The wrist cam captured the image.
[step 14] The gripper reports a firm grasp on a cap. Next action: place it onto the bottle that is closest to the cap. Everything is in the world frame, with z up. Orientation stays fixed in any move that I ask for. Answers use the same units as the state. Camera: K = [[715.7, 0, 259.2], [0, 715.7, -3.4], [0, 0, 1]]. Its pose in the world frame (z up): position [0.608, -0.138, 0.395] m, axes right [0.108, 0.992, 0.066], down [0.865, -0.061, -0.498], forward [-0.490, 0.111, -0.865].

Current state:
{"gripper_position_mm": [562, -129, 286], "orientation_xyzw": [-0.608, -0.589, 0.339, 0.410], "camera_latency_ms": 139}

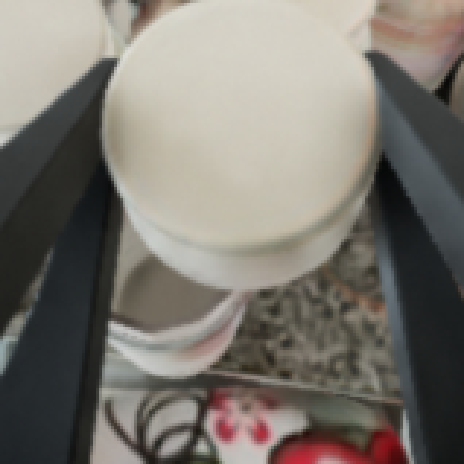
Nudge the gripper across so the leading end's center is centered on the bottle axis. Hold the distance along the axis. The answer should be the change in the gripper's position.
[6, -15, 0]
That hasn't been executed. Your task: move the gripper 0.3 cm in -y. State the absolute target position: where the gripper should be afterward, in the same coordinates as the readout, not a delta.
[562, -132, 286]
